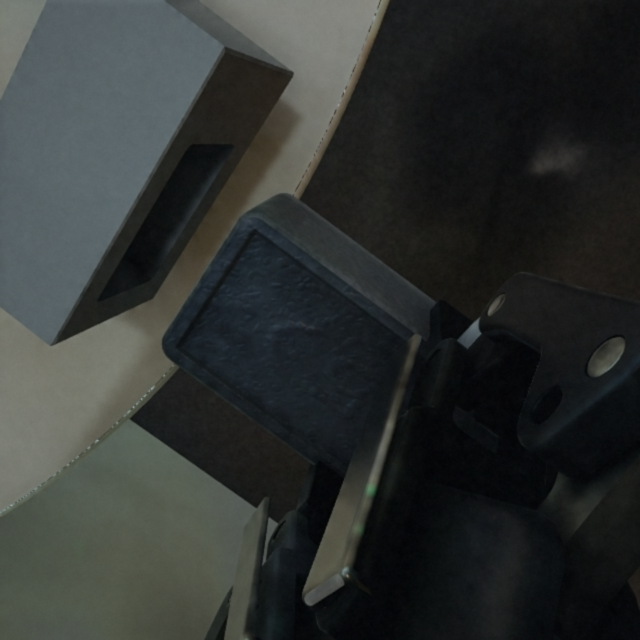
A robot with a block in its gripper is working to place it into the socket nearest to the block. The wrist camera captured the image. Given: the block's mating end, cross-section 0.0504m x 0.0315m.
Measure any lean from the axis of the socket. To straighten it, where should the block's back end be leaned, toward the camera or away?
It should be leaned toward the camera.
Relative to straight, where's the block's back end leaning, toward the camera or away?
It's leaning away from the camera.
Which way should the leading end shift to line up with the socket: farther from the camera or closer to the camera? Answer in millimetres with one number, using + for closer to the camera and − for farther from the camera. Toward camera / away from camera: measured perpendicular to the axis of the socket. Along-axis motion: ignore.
-6.9
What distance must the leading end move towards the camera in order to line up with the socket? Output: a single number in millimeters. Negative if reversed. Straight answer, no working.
-6.9
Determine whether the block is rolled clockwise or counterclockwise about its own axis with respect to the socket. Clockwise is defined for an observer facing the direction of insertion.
counterclockwise
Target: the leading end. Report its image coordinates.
(218, 264)
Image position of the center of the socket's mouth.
(168, 221)
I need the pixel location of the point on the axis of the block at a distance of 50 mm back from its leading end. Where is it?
(361, 371)
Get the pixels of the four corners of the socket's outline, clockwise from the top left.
(189, 144), (236, 144), (151, 280), (94, 303)
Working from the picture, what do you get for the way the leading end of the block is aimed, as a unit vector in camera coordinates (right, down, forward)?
[-0.80, -0.60, -0.03]
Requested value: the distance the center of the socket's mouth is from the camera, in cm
20.0 cm
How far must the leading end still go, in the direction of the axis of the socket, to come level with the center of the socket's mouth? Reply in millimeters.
20.8 mm
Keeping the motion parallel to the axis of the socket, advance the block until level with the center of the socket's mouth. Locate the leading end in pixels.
(159, 219)
